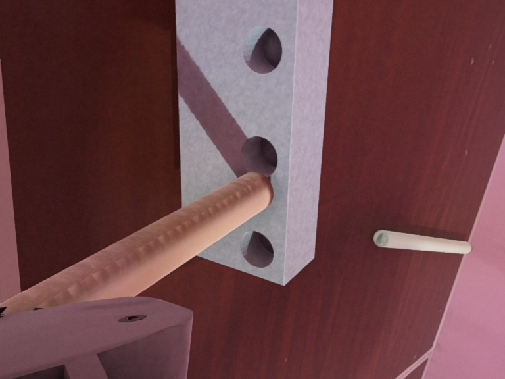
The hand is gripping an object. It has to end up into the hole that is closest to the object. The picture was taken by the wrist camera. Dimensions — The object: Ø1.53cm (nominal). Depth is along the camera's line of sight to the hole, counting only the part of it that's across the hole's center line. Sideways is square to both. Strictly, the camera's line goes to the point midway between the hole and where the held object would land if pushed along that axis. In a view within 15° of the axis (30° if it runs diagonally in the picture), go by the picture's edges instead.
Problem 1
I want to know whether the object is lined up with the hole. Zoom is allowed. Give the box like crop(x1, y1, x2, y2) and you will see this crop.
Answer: crop(130, 80, 310, 260)
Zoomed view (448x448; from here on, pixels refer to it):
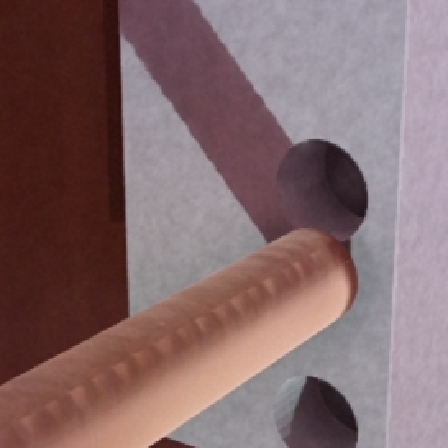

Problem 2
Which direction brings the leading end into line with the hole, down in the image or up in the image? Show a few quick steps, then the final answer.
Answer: Leading end at [314, 274], hole at [321, 192]
Gap along the axis ≈ 4.7 mm
Pushed straight in, it lands at [330, 266]
Its miss has a component of 70.1 px down in the image
Scale that way ≈ 6.32 px/mm
Offset = 70.1 / 6.32 = 11.1 mm
So: up

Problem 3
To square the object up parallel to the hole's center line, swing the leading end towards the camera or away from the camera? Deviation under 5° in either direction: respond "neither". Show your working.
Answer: If it were straight, the object would be seen about 37° from end-on
It's seen about 35° from end-on
Its tail end leans 37 - 35 = 2° towards the camera, so its leading end points away from the camera
So: neither

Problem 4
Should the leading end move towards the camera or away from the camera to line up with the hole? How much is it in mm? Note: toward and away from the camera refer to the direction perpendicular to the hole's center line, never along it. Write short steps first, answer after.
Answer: Leading end at [314, 274], hole at [321, 192]
Gap along the axis ≈ 4.7 mm
Pushed straight in, it lands at [330, 266]
Its miss has a component of 26.0 px away from the camera
Scale that way ≈ 5.12 px/mm
Offset = 26.0 / 5.12 = 5.1 mm
So: towards, 5.1 mm
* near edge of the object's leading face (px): [351, 256]
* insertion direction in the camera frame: [0.53, -0.30, 0.79]
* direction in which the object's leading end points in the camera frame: [0.50, -0.30, 0.81]
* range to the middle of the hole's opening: 19.9 cm
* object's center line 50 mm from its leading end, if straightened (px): [104, 393]
